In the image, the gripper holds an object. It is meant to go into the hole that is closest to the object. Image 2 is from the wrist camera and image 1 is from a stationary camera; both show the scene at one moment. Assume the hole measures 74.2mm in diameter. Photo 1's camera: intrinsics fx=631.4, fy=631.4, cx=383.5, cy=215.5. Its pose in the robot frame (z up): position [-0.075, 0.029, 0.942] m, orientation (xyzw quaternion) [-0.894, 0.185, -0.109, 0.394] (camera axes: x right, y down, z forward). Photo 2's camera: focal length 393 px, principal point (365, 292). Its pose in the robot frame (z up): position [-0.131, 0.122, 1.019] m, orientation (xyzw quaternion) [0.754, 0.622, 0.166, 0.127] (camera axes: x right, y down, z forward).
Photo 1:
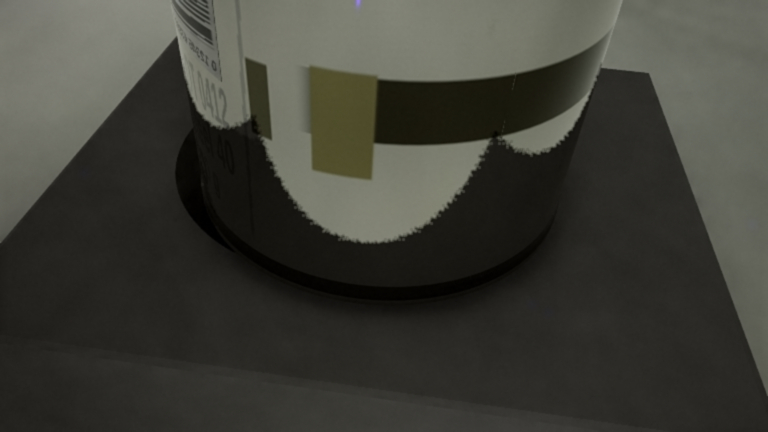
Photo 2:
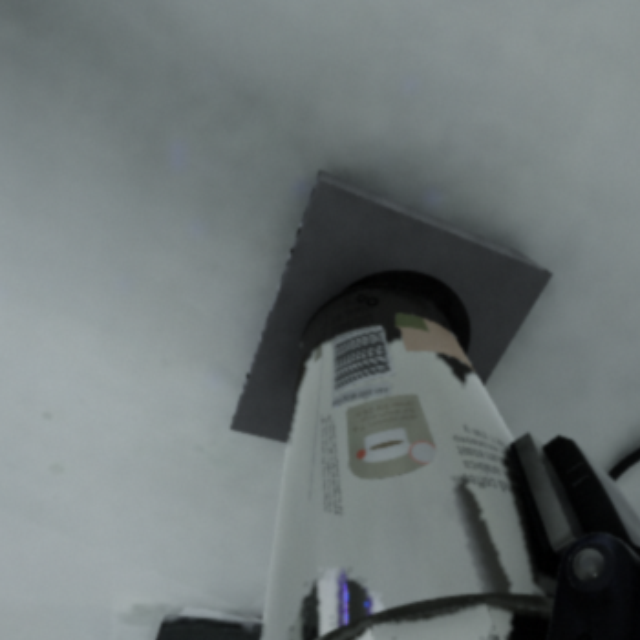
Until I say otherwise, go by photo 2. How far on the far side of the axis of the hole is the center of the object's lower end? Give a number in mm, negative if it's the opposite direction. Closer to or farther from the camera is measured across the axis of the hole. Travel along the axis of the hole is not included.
3
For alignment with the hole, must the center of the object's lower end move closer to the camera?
Yes
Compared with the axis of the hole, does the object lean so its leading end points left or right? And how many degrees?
1 deg right
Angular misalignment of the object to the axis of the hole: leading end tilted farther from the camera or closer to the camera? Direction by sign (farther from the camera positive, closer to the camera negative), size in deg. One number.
0
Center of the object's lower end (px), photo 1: (381, 169)
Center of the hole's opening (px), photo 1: (350, 155)
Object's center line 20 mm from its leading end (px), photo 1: (387, 87)
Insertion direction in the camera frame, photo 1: [-0.05, 0.74, 0.67]
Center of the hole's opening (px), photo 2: (394, 343)
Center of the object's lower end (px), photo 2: (376, 354)
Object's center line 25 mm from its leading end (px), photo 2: (383, 387)
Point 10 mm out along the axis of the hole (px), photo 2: (397, 354)
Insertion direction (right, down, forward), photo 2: [-0.09, -0.40, 0.91]
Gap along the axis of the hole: 2 mm
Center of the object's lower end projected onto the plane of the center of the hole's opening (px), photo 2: (376, 352)
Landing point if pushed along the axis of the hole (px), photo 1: (381, 175)
